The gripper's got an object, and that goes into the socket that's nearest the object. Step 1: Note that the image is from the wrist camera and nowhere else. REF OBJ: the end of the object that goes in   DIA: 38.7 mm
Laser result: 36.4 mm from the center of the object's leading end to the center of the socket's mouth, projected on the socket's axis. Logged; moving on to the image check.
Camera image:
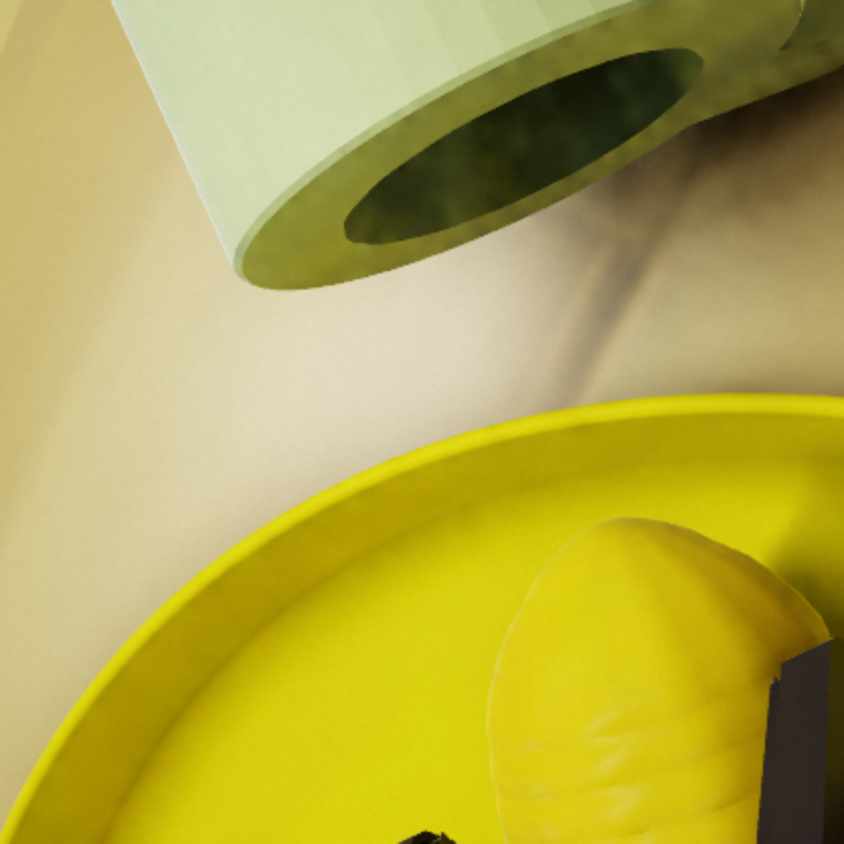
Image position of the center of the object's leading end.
[602, 522]
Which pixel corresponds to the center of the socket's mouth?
[524, 152]
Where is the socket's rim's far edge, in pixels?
[537, 191]
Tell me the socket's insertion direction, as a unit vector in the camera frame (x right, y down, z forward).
[-0.43, -0.90, 0.11]
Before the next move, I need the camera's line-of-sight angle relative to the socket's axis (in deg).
77°
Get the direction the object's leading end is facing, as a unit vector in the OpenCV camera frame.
[-0.32, -0.95, 0.08]
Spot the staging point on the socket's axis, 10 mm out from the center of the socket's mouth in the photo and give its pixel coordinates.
[567, 241]
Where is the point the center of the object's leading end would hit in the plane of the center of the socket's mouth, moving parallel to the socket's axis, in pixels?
[450, 205]
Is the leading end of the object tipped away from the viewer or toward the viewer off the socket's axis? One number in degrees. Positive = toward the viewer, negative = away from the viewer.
2
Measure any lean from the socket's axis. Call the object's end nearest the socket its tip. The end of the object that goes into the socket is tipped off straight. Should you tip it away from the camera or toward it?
away
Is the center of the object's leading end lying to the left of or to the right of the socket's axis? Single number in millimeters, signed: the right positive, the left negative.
-9.1
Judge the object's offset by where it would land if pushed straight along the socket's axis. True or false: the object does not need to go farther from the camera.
True
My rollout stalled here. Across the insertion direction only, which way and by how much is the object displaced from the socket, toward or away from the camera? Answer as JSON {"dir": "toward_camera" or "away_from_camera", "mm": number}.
{"dir": "away_from_camera", "mm": 7.0}
